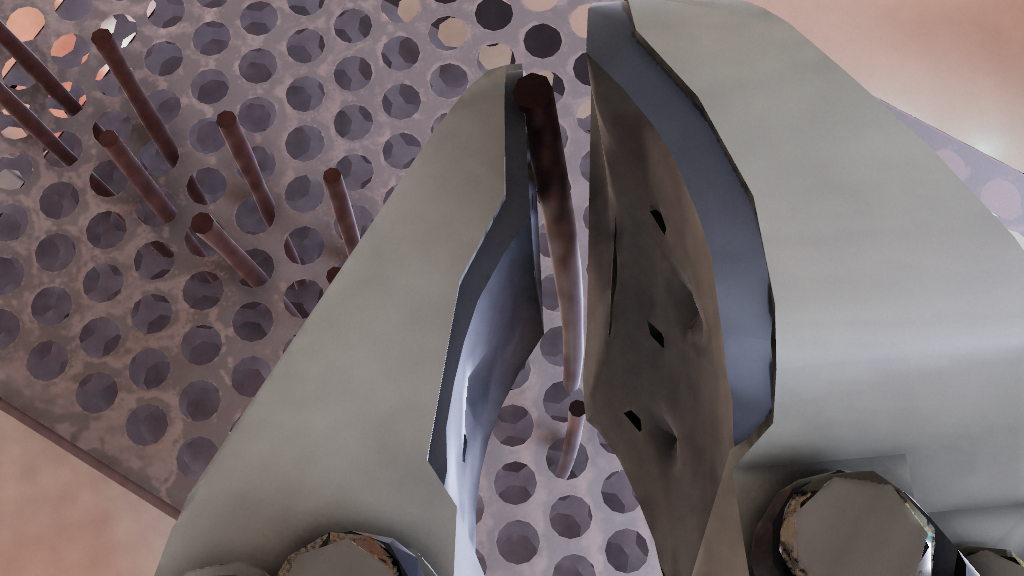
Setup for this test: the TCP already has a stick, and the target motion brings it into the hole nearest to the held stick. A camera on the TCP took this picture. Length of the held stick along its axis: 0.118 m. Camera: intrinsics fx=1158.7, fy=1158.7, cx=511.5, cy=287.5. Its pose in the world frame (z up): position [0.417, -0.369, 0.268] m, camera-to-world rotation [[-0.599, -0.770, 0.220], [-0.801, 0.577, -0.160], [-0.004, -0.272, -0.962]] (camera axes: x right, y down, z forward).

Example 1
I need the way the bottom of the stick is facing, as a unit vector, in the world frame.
[-0.04, -0.06, -1.00]
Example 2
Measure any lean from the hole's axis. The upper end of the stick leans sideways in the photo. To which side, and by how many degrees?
Left, 4°
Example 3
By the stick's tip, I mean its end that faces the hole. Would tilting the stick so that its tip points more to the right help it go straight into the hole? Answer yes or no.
no
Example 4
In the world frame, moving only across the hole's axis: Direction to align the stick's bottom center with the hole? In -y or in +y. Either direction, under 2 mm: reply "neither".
neither
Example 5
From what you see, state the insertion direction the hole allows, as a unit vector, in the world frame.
[0.00, 0.00, -1.00]
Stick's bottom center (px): (571, 383)
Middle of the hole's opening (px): (563, 401)
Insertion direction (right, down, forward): [0.00, 0.27, 0.96]
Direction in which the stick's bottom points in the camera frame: [0.07, 0.27, 0.96]
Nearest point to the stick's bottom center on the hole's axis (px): (568, 382)
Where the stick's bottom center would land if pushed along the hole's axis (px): (566, 403)
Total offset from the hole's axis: 1 mm
